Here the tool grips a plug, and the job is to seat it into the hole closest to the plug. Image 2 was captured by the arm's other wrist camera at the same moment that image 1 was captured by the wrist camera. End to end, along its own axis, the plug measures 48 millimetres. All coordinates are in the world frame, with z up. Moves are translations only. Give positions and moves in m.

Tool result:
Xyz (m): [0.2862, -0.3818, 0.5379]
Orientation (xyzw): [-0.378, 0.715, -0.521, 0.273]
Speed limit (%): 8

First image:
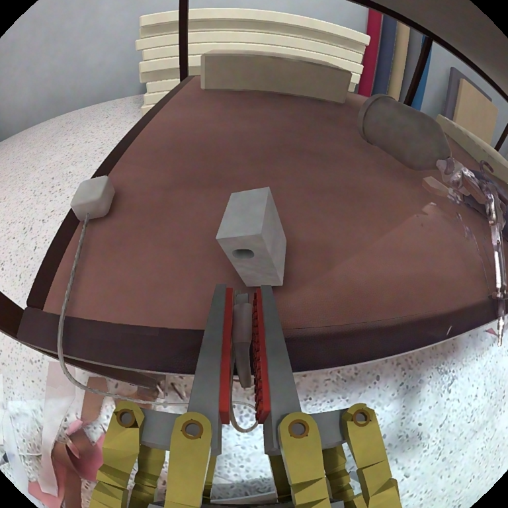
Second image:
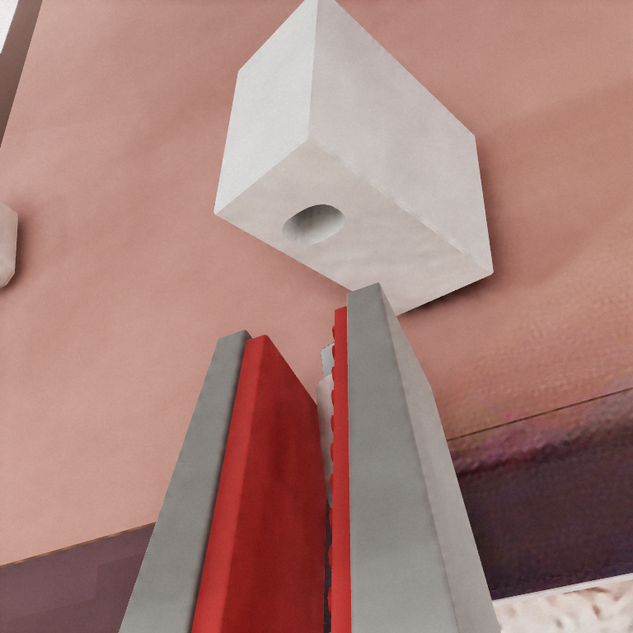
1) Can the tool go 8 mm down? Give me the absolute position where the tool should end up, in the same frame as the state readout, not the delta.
[0.2862, -0.3818, 0.5299]
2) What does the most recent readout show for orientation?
[-0.378, 0.715, -0.521, 0.273]
